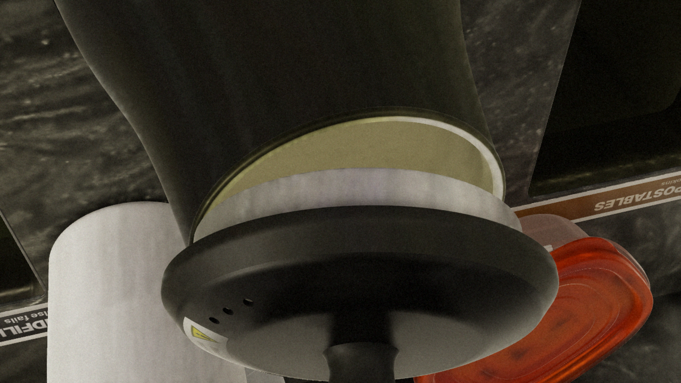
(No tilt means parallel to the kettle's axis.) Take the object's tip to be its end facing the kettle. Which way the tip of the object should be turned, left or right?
It should be turned to the left.

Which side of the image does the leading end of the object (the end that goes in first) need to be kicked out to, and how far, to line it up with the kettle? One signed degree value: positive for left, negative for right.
16°

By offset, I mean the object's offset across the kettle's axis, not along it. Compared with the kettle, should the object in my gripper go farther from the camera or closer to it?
It should go farther from the camera.

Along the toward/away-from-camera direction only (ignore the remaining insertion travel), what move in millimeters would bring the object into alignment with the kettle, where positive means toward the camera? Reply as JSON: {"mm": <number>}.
{"mm": -19}

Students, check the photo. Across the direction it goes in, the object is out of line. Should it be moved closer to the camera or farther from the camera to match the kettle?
Farther

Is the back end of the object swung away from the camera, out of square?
Yes

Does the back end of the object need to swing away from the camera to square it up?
No

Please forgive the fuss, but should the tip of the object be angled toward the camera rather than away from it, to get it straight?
No
